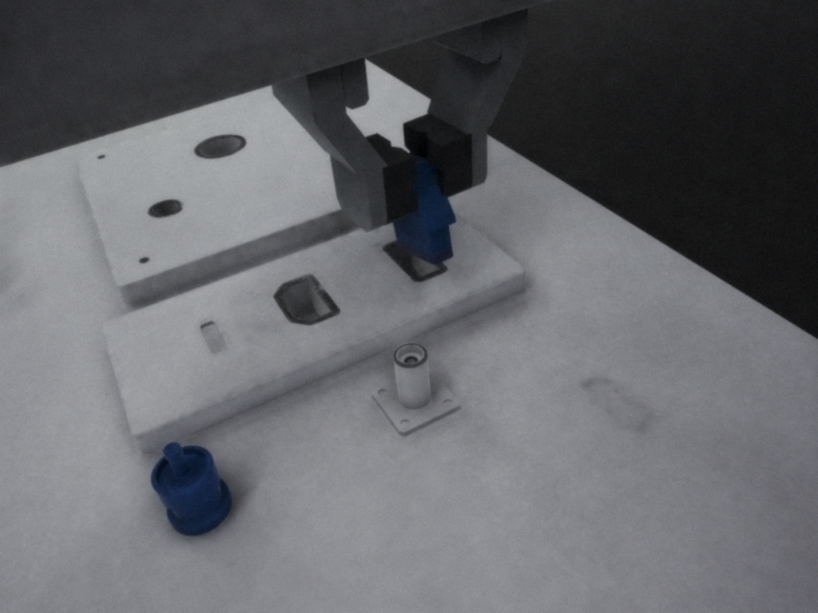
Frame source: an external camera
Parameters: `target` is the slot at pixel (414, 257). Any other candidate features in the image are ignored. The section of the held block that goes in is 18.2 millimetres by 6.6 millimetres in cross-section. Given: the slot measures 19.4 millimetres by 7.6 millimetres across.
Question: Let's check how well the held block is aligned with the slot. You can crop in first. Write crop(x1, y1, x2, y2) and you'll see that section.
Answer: crop(320, 170, 540, 390)
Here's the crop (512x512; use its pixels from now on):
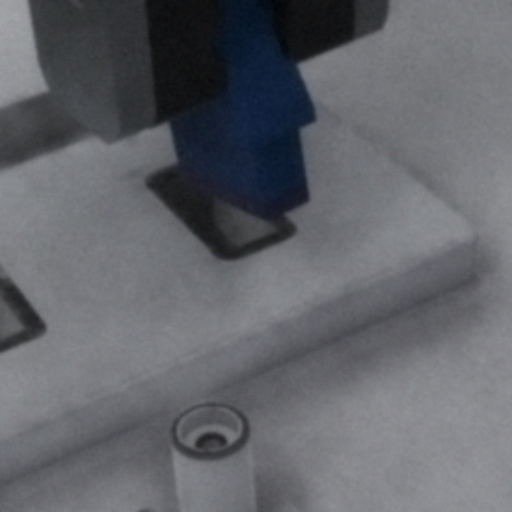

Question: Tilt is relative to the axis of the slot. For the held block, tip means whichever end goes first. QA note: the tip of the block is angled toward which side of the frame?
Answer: Right

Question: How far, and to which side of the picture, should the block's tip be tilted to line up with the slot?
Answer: 5° to the left

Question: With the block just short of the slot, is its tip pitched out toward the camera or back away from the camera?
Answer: Out toward the camera

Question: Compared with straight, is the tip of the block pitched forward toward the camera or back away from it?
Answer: The tip is pitched forward toward the camera.

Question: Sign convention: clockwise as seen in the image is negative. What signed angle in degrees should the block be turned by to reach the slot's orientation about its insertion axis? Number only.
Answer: -7

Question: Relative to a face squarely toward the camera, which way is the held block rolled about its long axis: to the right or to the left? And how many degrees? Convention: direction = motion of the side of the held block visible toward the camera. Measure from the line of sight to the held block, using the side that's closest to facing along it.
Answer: right, 31°

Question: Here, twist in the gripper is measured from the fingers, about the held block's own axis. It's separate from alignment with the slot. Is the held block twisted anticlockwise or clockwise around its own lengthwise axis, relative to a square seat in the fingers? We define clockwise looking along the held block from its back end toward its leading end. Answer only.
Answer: anticlockwise

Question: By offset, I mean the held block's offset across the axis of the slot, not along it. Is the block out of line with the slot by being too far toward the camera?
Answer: Yes

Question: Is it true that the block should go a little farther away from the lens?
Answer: Yes

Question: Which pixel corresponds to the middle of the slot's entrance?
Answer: (219, 204)

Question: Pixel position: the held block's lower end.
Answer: (244, 191)

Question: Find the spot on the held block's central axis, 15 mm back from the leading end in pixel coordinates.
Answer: (222, 77)

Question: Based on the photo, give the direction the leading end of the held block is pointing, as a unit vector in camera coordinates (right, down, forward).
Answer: [0.18, 0.85, 0.50]

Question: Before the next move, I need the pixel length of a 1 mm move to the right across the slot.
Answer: 7.5

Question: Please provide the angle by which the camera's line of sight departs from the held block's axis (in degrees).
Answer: 64°

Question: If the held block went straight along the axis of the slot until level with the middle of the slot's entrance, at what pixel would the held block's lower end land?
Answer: (251, 268)

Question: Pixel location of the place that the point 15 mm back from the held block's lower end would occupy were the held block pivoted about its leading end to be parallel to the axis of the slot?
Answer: (235, 85)
